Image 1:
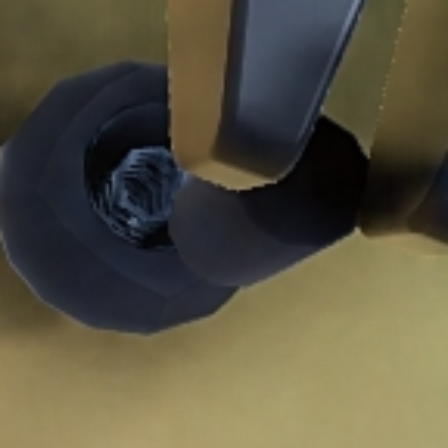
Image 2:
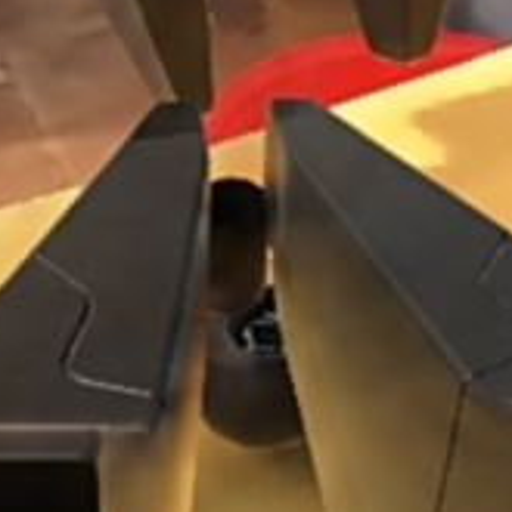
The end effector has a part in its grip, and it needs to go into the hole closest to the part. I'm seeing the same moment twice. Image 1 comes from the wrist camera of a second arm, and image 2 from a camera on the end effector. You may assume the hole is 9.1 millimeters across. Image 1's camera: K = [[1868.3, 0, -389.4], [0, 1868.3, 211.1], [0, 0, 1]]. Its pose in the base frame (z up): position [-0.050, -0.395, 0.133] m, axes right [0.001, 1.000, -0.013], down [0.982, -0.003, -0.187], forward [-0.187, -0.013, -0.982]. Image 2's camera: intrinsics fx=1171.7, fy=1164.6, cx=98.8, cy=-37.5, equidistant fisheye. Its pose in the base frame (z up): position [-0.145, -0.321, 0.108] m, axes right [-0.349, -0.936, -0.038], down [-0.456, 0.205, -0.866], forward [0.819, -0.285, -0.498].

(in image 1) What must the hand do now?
Move the part 3.1 mm to the left and 3.7 mm toward the top of the picture. Then push it straight in.
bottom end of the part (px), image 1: (229, 226)
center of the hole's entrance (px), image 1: (162, 174)
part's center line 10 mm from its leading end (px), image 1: (287, 188)
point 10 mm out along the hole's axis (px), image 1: (211, 138)
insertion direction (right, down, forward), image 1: [0.01, 0.19, 0.98]
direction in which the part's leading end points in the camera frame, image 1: [0.00, 0.22, 0.98]
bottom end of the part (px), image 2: (228, 289)
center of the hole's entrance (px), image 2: (270, 321)
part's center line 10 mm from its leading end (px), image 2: (231, 220)
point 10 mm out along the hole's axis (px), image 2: (275, 252)
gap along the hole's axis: 2.6 mm
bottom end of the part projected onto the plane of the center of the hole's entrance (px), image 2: (227, 306)
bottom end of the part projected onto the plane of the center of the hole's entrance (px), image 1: (216, 234)

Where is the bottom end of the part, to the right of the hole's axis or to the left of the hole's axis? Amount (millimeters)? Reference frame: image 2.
left, 4.5 mm

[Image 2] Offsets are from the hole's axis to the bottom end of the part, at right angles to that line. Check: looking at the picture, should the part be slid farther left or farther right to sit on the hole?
Farther right

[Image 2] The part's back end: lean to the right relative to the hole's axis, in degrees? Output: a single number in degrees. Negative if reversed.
0
